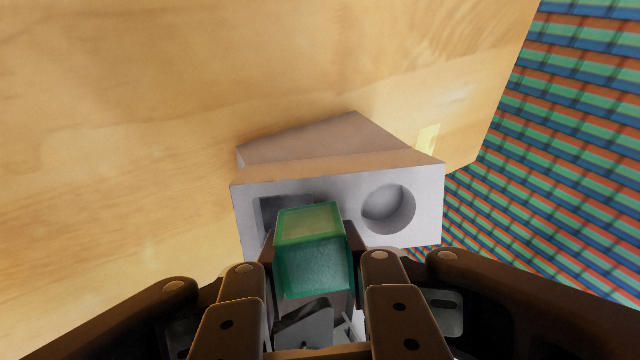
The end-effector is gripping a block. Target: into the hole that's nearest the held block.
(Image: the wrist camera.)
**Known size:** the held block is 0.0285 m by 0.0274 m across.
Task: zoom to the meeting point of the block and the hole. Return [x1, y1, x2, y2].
[220, 130, 440, 350]
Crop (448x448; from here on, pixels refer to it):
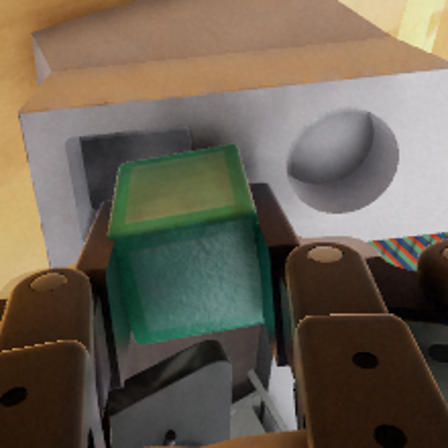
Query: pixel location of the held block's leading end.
(187, 200)
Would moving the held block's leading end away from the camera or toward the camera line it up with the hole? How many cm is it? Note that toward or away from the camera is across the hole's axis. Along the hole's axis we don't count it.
Toward, 0.22 cm
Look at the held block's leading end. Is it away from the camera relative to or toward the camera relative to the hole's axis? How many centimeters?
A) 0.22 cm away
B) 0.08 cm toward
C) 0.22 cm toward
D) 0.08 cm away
A
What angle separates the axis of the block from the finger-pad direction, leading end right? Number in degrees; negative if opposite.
0
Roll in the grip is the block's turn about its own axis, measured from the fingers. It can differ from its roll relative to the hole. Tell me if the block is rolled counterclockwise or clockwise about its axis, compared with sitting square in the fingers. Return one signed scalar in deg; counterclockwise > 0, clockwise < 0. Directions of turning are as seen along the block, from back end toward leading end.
5
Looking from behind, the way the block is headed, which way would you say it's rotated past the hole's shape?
Counterclockwise.
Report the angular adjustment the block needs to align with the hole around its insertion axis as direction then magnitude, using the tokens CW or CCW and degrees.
CW 4
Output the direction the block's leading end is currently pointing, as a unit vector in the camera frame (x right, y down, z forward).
[-0.07, -0.37, 0.93]
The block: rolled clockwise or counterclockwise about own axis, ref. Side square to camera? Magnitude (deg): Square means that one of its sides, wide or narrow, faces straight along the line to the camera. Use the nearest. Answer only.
Counterclockwise, 6°
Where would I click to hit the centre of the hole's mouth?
(134, 186)
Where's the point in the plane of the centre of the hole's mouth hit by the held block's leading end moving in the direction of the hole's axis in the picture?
(186, 194)
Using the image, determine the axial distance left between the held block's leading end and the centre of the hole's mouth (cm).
0.33 cm
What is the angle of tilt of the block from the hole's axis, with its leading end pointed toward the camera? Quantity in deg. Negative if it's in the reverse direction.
5
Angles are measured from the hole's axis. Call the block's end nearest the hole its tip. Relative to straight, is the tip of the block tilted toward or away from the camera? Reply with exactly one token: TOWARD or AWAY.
TOWARD
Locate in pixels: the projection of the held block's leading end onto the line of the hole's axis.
(133, 192)
